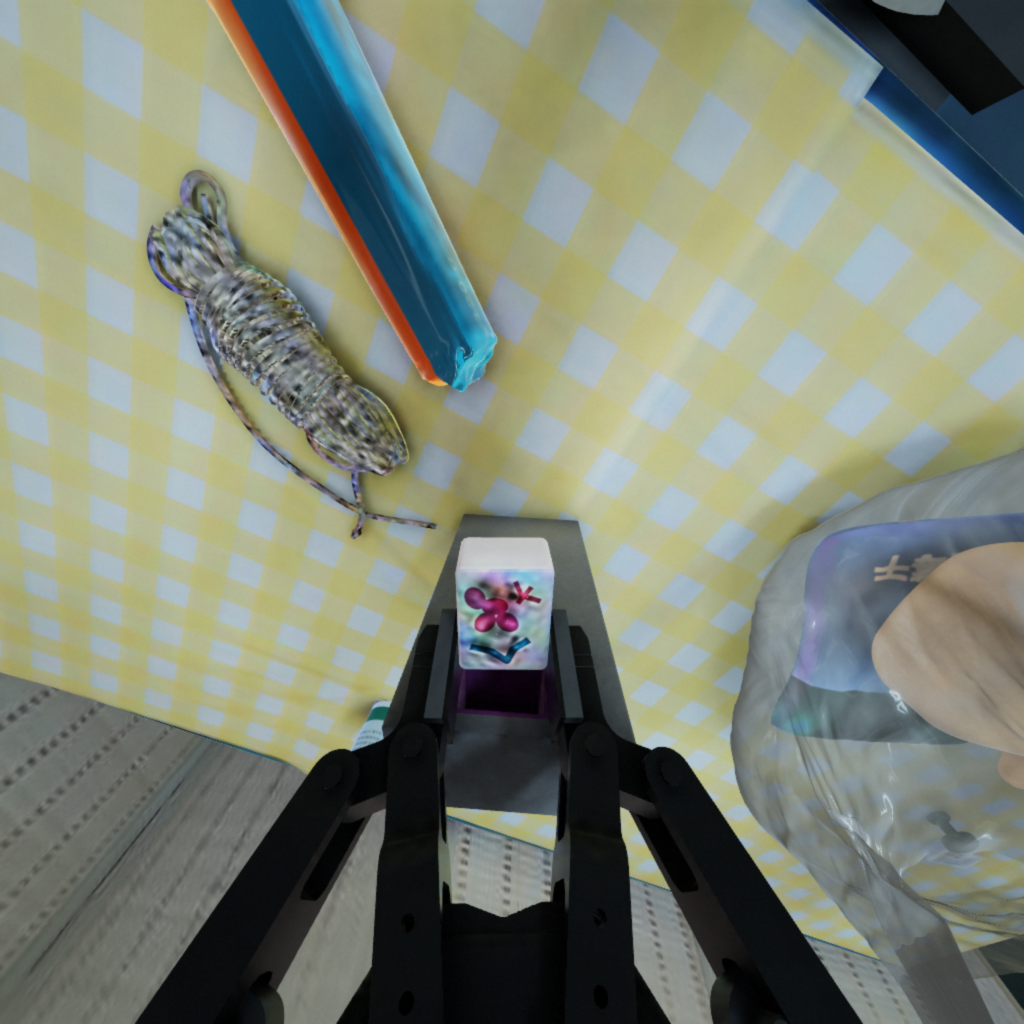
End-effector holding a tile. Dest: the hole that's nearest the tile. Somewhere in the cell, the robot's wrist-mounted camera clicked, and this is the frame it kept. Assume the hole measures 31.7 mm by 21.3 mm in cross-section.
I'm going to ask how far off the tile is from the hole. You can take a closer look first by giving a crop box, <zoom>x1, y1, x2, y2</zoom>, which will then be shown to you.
<zoom>360, 500, 610, 750</zoom>
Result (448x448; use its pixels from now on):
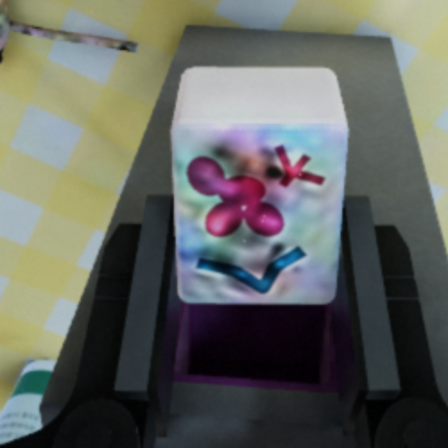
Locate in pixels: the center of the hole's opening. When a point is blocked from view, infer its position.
[254, 332]
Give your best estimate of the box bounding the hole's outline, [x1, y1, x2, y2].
[171, 286, 331, 384]
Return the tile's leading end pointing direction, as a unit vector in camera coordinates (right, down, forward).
[-0.04, 0.90, 0.43]
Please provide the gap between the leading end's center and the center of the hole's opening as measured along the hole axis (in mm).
15.0
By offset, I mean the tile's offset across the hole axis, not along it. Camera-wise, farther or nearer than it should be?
Farther
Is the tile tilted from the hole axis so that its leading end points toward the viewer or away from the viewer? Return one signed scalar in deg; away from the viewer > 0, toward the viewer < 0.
0
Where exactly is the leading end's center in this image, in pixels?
[256, 267]
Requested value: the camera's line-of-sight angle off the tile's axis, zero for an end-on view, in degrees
43
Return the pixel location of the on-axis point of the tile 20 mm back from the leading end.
[259, 191]
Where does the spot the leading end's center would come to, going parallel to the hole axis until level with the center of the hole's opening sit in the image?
[254, 317]
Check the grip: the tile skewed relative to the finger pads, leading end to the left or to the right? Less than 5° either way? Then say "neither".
neither
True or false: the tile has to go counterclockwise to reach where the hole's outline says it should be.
False.
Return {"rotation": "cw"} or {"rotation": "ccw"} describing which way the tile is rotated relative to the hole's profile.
{"rotation": "ccw"}
